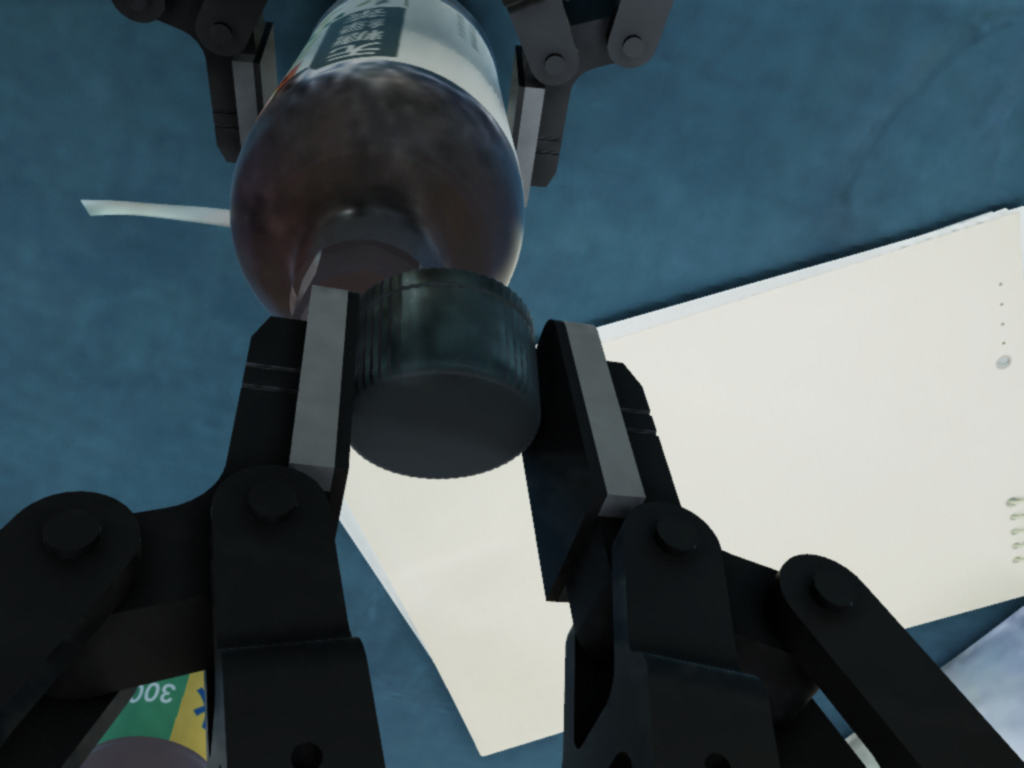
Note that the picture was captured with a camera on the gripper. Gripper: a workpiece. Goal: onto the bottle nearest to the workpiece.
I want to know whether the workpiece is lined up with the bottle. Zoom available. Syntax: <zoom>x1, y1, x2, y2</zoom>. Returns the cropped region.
<zoom>270, 80, 720, 530</zoom>
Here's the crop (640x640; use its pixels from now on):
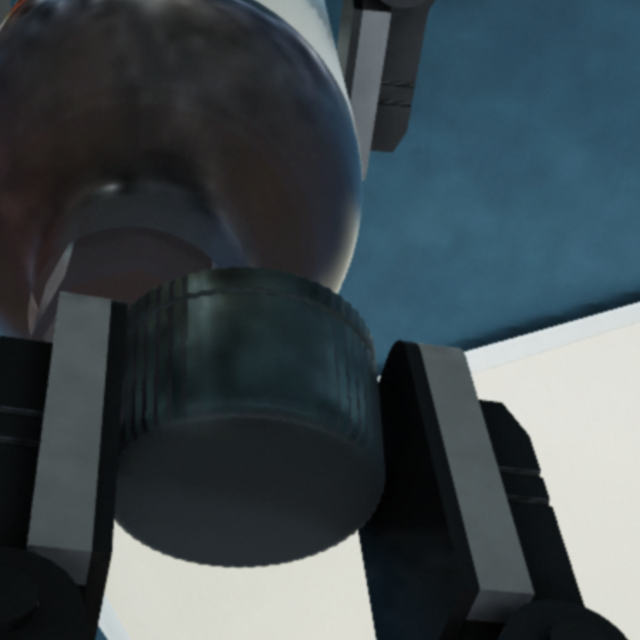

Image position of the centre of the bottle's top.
(130, 348)

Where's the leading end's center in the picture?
(241, 359)

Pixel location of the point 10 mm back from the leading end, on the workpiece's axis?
(243, 430)

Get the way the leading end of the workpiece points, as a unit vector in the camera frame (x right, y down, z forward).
[-0.06, -0.79, 0.61]

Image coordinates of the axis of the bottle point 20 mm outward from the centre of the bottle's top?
(116, 432)

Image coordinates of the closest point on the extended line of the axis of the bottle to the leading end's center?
(119, 412)

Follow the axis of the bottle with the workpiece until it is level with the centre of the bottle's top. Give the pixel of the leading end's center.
(242, 299)

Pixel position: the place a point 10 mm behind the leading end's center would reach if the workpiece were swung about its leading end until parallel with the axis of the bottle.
(241, 404)

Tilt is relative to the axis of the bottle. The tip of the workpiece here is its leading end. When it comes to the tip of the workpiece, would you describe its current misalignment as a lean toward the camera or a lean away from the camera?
Toward

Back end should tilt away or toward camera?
toward

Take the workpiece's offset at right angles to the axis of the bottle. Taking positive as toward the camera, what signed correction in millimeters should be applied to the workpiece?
-8.4 mm

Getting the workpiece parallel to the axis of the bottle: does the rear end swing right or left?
left

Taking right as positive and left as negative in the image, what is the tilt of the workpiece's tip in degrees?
-3°
